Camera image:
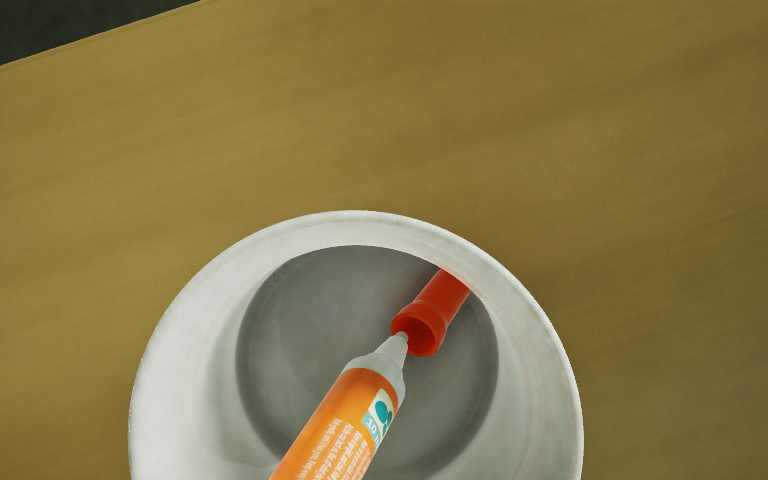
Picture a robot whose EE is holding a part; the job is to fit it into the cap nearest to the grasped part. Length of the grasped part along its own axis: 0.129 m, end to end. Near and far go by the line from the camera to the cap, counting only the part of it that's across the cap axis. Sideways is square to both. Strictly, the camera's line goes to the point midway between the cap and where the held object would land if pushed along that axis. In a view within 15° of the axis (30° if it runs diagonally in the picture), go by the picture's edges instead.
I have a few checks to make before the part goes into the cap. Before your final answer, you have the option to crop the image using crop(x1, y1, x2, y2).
crop(360, 260, 510, 410)
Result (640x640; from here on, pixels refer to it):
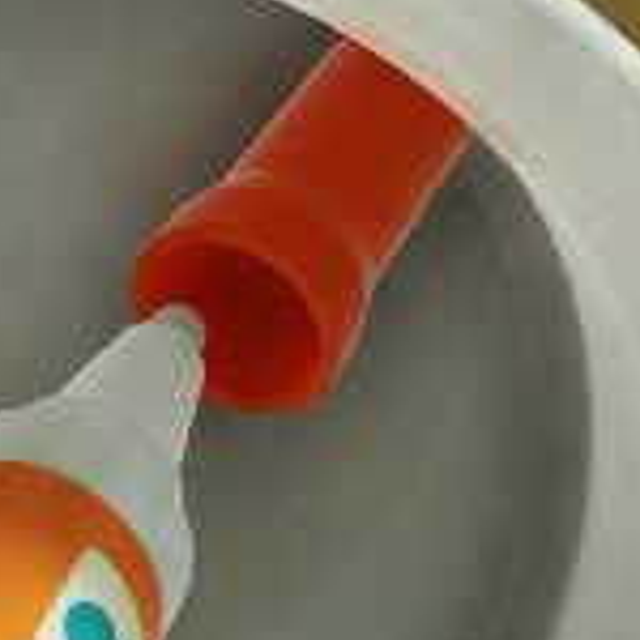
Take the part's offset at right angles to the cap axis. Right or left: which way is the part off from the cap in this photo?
It's off to the left.
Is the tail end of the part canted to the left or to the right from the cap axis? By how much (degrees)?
3° right
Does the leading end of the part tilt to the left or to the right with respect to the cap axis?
left
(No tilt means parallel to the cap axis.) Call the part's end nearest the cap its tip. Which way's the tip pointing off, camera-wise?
Away from the camera.
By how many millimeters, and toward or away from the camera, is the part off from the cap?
1 mm toward the camera.
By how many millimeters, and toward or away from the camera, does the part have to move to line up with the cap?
1 mm away from the camera.
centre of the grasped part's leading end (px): (182, 324)
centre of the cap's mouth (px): (233, 322)
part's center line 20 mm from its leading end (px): (84, 488)
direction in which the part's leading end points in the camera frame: [0.32, -0.38, 0.87]
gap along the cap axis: 0.004 m
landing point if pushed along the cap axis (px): (210, 287)
